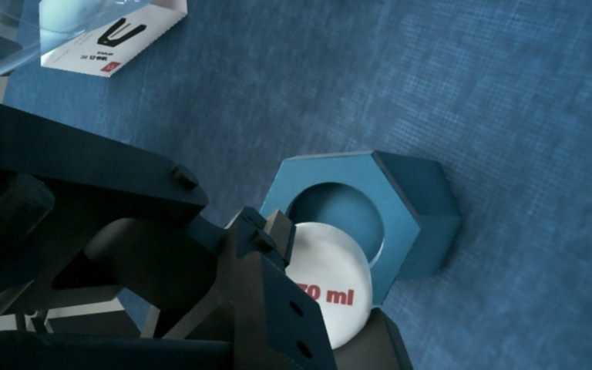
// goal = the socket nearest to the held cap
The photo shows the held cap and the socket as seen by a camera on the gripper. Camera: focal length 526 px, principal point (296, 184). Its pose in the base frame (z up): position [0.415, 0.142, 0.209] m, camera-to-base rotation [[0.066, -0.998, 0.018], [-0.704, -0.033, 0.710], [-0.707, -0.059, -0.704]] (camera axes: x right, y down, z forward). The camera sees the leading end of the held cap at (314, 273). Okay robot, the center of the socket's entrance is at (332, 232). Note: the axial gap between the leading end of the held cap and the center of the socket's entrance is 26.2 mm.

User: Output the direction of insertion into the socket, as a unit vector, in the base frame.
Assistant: [0.13, 0.57, -0.81]
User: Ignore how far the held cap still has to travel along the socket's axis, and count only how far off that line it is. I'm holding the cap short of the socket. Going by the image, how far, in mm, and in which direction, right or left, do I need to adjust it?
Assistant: 2.1 mm, right
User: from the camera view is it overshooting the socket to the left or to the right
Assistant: to the left
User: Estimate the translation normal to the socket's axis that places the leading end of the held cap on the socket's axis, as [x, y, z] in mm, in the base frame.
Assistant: [7.1, -2.0, -0.2]
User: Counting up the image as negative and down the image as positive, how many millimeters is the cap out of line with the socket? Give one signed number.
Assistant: +7.1 mm
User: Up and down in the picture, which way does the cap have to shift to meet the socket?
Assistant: Up
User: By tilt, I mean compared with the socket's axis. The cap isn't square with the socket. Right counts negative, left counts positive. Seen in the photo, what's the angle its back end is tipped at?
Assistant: -5°
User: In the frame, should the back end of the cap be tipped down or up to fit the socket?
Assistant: up
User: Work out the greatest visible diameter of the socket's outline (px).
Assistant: 104
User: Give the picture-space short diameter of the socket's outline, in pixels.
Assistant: 99
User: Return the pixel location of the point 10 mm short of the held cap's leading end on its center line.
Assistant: (312, 288)
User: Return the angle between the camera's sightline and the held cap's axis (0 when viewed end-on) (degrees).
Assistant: 23
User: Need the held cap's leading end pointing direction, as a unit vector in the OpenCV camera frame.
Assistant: [0.09, -0.23, 0.97]
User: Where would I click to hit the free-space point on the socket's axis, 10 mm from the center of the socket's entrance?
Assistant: (328, 238)
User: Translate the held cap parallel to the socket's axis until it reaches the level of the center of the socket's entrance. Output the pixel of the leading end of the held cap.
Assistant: (326, 253)
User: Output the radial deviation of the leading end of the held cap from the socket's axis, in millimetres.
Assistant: 7.4
